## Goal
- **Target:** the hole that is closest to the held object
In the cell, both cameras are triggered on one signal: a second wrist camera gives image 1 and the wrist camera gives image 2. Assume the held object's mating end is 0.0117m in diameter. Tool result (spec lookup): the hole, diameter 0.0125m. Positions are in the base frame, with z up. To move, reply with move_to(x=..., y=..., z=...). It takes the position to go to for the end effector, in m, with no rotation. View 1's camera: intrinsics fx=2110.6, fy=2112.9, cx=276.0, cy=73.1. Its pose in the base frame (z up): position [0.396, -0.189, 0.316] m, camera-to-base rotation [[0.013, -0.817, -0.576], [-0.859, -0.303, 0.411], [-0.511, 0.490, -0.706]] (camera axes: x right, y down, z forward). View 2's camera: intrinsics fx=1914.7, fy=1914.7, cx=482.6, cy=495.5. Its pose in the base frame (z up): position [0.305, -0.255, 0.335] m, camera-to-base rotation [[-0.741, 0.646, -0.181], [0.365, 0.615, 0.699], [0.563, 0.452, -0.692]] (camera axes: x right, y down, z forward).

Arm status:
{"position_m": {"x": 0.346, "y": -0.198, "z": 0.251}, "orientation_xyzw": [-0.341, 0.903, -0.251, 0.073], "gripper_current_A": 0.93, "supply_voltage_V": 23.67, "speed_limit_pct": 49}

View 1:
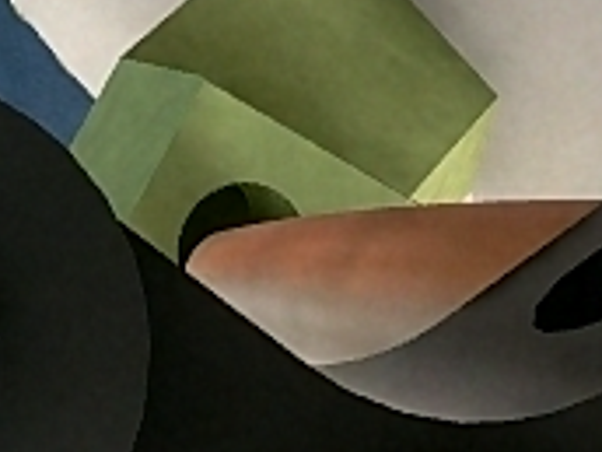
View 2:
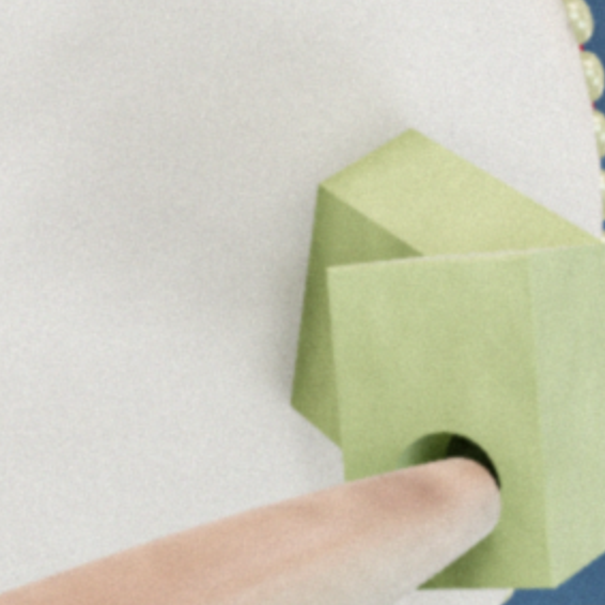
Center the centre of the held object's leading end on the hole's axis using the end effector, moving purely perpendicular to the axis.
move_to(x=0.348, y=-0.199, z=0.248)
